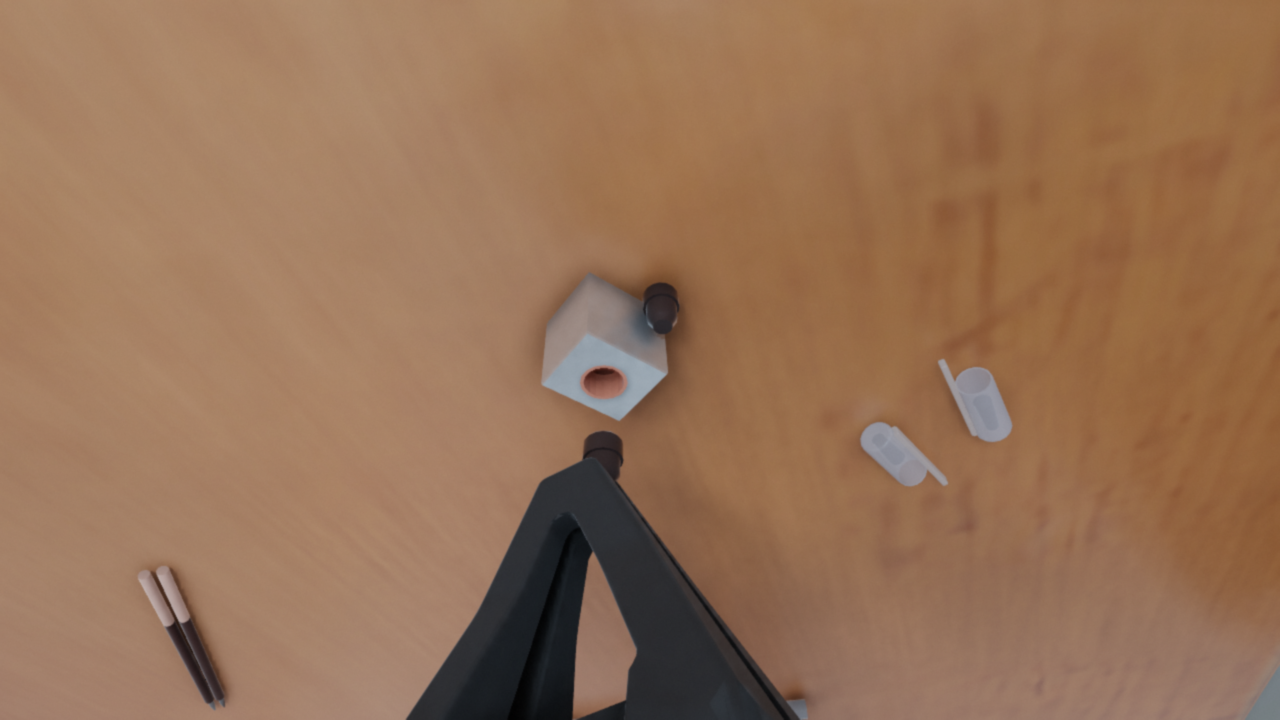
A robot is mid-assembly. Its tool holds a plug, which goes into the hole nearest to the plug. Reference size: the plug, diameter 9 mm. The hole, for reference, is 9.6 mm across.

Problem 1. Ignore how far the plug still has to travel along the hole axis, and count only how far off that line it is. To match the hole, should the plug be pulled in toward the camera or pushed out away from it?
Pulled in

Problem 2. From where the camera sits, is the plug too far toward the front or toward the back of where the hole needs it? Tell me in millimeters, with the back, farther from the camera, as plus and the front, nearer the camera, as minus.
+2.6 mm
